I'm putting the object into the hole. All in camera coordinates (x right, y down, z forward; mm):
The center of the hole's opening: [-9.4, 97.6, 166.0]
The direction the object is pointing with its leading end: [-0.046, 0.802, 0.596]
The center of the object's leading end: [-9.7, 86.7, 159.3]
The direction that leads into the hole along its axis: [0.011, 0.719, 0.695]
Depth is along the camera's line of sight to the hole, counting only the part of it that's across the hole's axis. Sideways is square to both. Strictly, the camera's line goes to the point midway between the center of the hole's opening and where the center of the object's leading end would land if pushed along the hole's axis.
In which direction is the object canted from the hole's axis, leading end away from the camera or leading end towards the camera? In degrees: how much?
towards, 7°
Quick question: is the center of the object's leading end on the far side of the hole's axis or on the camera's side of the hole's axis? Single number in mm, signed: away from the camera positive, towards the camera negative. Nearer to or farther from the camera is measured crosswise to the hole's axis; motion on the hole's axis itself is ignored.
3
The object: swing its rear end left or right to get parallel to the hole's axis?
left
